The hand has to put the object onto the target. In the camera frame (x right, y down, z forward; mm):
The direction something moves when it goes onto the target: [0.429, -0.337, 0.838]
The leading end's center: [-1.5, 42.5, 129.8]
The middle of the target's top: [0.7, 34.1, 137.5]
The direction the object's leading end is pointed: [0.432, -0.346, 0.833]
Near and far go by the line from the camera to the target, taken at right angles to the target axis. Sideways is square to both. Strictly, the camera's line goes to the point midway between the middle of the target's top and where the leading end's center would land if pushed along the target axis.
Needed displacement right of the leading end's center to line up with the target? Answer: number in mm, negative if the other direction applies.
-4.6
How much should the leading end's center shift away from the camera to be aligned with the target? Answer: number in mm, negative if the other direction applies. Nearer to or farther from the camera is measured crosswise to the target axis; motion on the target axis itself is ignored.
-3.1
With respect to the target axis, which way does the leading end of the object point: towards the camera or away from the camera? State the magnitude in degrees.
towards, 1 degree
